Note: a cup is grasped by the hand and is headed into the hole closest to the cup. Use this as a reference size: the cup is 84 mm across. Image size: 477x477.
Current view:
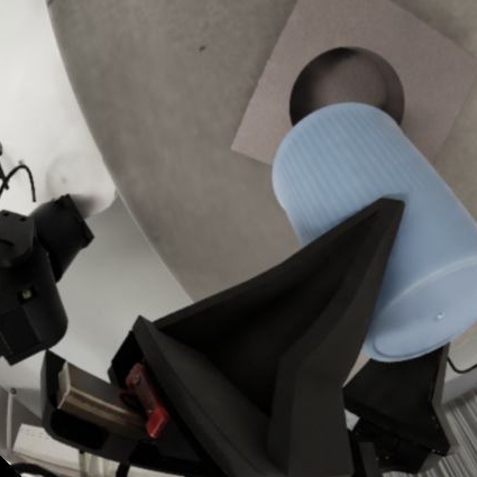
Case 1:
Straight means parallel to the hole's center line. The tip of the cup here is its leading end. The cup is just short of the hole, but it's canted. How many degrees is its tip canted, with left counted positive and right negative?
+4.1°
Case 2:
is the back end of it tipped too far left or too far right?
right
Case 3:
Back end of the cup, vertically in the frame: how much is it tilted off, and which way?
7.4°, down
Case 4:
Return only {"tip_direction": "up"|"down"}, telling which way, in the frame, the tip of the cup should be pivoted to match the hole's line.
{"tip_direction": "down"}
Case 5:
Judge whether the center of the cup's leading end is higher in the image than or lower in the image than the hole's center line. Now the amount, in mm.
lower, 30.0 mm
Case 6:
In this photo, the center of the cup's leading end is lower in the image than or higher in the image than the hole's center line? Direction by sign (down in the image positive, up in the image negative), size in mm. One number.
+30.0
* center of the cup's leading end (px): [343, 170]
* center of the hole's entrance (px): [349, 106]
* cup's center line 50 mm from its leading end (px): [376, 220]
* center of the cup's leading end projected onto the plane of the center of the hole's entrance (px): [328, 148]
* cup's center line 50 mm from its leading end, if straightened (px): [369, 210]
